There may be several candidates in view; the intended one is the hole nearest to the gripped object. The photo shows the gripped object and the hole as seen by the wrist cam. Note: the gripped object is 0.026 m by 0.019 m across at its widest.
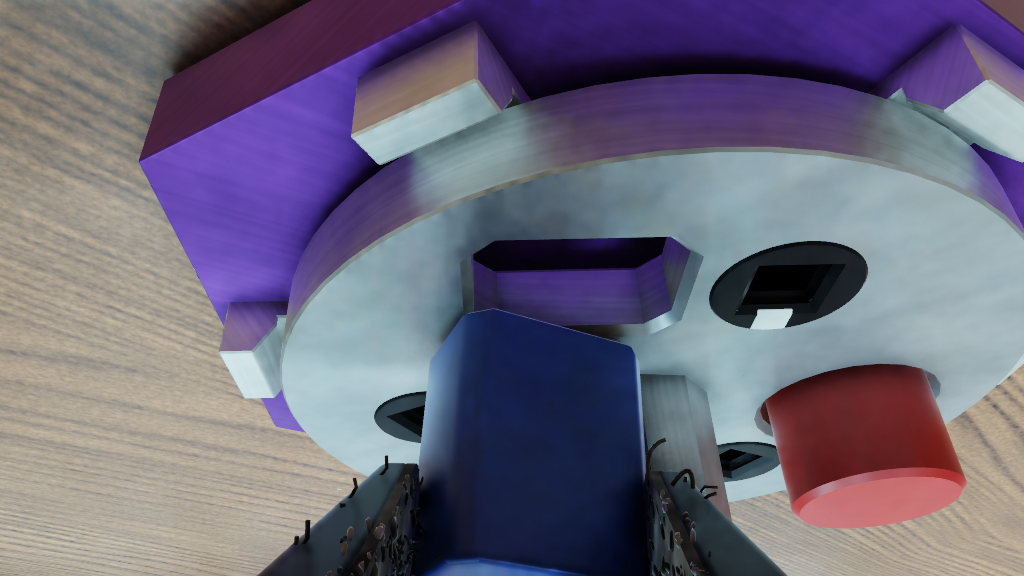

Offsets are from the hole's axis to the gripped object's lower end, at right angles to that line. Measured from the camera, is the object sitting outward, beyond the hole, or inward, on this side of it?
Outward

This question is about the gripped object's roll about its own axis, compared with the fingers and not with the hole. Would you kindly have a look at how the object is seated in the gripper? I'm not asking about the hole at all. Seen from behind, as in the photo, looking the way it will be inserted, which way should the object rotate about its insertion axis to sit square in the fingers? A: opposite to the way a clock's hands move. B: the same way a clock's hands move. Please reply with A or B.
A

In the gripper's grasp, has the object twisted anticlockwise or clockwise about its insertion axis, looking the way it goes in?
Clockwise

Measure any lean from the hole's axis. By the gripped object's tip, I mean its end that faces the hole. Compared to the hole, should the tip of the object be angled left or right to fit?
Left.

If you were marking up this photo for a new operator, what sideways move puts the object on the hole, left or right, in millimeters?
Right, 6.5 mm

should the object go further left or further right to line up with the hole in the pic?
further right

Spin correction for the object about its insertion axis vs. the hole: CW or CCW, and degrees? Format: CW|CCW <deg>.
CCW 23

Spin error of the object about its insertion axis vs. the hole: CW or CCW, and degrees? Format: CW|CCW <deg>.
CW 23

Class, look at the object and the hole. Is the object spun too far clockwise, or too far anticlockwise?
clockwise
